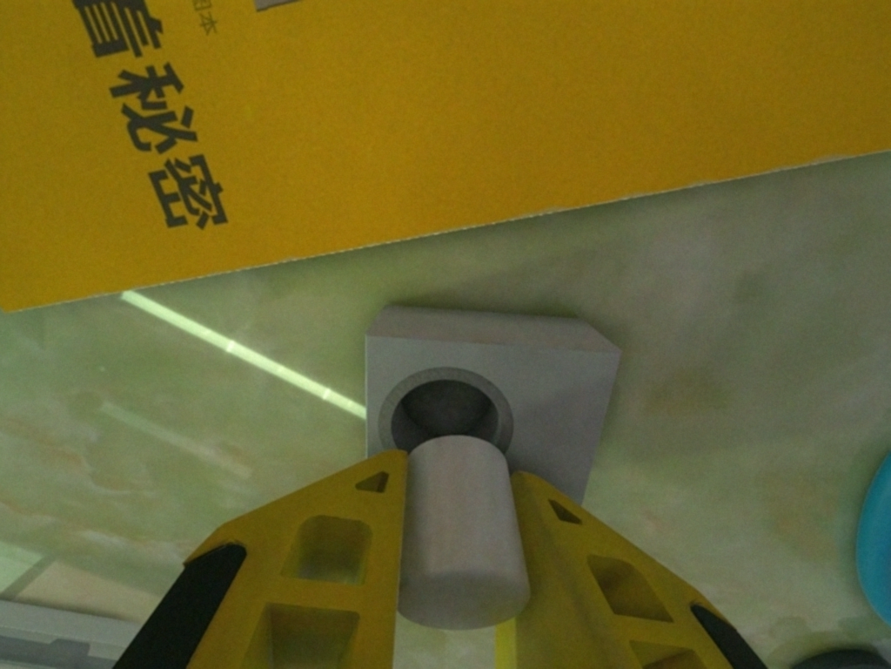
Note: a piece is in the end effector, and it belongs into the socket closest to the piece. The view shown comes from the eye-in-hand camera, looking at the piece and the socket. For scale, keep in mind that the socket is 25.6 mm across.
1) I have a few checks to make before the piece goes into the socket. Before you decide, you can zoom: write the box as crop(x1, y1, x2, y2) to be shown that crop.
crop(330, 329, 670, 669)
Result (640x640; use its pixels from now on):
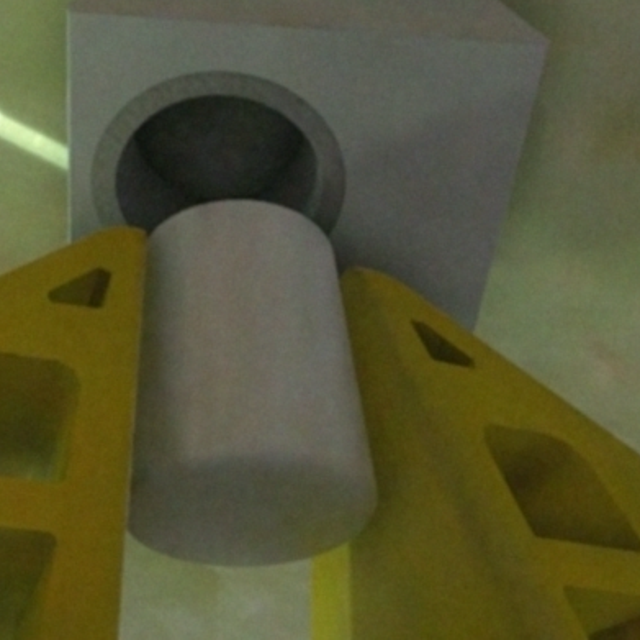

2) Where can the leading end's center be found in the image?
(236, 267)

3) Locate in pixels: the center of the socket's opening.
(218, 187)

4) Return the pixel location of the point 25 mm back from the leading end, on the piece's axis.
(245, 506)

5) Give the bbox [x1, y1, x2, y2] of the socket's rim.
[114, 94, 321, 271]

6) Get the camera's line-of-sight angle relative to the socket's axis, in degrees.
35°

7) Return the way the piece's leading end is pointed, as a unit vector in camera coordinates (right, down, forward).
[-0.01, -0.53, 0.85]

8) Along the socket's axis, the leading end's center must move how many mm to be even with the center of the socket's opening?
3 mm

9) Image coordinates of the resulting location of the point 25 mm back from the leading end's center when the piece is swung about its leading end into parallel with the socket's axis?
(241, 469)

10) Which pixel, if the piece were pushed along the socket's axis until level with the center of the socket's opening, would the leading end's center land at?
(236, 250)

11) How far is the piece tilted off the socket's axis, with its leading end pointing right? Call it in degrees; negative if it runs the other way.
-1

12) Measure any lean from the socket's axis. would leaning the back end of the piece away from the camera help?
no

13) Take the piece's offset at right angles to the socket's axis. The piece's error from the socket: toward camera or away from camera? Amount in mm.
Away from camera, 9 mm.

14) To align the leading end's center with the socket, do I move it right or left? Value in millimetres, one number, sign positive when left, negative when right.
+2

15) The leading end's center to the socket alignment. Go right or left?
left
